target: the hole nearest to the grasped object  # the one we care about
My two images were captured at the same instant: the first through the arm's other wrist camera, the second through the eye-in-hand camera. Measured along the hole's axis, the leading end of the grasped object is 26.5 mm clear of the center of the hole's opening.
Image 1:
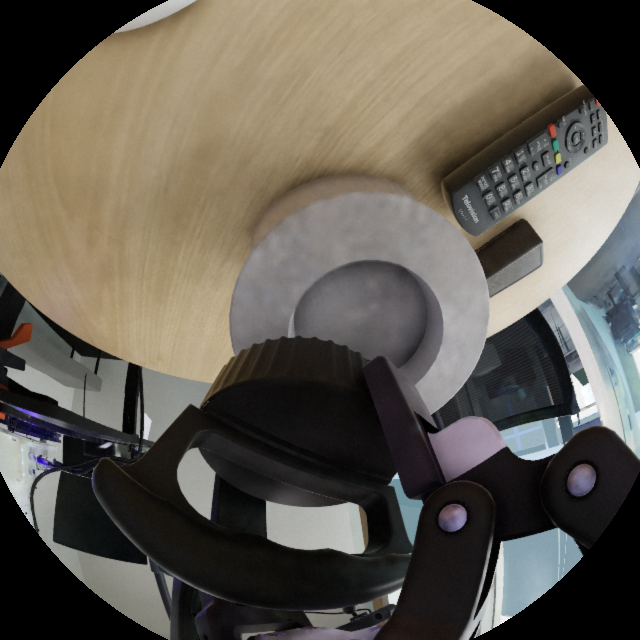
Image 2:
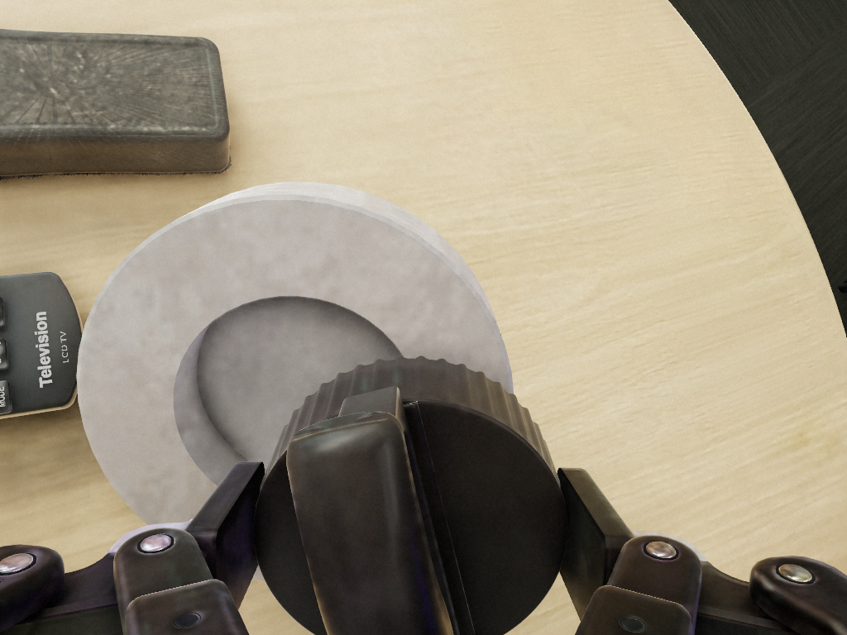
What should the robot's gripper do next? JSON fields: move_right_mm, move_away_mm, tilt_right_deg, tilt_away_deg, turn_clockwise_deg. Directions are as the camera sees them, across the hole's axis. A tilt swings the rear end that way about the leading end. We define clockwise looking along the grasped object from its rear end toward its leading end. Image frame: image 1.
{"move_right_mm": 28.5, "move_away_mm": -16.3, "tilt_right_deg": 0, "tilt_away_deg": 0, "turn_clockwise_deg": 0}
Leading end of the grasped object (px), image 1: (302,417)
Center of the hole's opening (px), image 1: (369,342)
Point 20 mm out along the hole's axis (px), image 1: (377,366)
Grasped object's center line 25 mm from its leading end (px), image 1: (296,473)
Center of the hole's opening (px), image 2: (297,413)
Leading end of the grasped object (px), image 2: (411,484)
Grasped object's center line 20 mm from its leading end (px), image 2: (411,538)
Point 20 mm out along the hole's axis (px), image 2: (283,451)
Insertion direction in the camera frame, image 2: [-0.01, -0.33, 0.94]
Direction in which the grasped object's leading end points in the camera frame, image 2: [-0.02, -0.33, 0.94]
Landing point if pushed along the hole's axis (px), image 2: (412,429)
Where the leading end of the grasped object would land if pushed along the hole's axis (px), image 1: (307,378)

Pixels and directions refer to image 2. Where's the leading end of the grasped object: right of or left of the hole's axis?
Right

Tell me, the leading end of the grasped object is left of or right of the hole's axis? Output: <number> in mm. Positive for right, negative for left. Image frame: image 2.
+32.8
